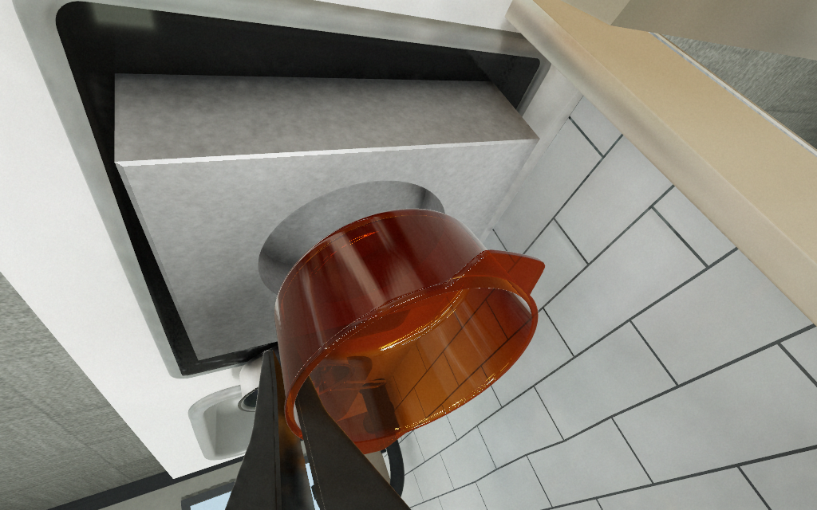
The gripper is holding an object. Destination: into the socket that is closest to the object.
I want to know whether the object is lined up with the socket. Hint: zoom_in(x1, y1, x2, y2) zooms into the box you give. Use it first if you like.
zoom_in(130, 30, 610, 510)
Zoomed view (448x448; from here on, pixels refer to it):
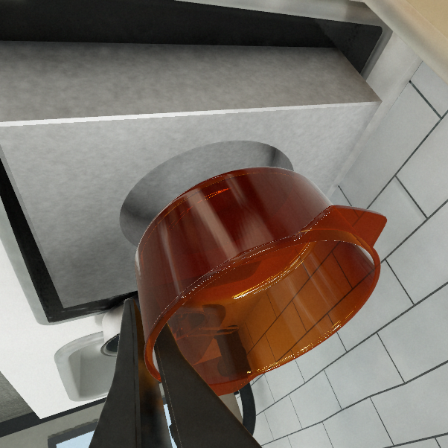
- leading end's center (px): (235, 242)
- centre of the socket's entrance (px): (213, 206)
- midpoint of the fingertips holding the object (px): (143, 305)
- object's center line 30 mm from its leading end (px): (263, 302)
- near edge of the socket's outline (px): (189, 149)
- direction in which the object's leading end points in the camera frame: [-0.38, -0.66, 0.65]
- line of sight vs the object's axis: 52.6°
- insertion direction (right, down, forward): [-0.37, -0.79, 0.50]
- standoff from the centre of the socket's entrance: 29.0 mm
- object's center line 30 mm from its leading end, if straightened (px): (262, 309)

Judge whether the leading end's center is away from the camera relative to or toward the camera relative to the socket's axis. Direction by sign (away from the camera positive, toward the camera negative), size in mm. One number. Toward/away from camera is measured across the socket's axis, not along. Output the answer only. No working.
-13.3

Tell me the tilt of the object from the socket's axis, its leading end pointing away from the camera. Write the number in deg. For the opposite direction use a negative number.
10.8

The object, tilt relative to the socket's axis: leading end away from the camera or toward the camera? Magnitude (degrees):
away, 10.8°
